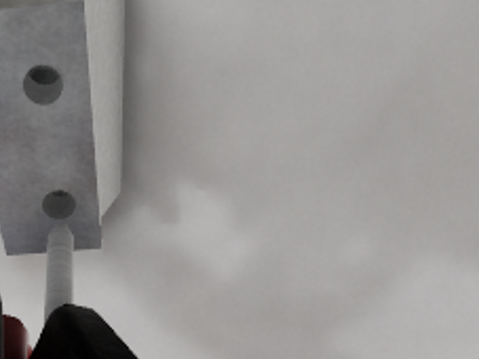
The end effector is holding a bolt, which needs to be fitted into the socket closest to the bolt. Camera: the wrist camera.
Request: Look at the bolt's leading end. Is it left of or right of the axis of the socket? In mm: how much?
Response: right, 1 mm

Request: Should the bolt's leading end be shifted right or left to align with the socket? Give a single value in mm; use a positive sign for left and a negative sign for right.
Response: +1

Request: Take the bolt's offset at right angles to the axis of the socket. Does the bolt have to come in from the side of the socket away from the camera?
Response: Yes

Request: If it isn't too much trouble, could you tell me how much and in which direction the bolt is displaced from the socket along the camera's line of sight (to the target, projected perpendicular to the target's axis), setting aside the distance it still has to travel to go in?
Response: 2 mm away from the camera

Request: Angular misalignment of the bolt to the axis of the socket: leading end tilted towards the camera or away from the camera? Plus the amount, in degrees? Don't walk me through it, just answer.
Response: towards, 5°

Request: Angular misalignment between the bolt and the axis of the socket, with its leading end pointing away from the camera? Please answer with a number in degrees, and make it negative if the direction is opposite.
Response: -5

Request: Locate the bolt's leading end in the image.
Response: (61, 226)

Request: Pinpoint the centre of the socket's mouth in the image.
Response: (58, 205)

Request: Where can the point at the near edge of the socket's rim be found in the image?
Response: (59, 190)

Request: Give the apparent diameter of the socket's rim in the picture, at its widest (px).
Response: 34 px

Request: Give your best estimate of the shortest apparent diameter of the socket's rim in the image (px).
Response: 28 px

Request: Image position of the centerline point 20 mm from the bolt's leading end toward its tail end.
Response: (59, 288)

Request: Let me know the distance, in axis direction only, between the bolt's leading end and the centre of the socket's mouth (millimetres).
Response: 6 mm

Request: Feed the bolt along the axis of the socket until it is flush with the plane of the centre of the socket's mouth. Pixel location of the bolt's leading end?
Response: (61, 212)

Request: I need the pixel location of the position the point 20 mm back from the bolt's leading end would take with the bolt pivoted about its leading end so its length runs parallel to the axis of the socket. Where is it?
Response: (59, 282)

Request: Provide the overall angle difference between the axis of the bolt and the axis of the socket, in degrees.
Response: 5°
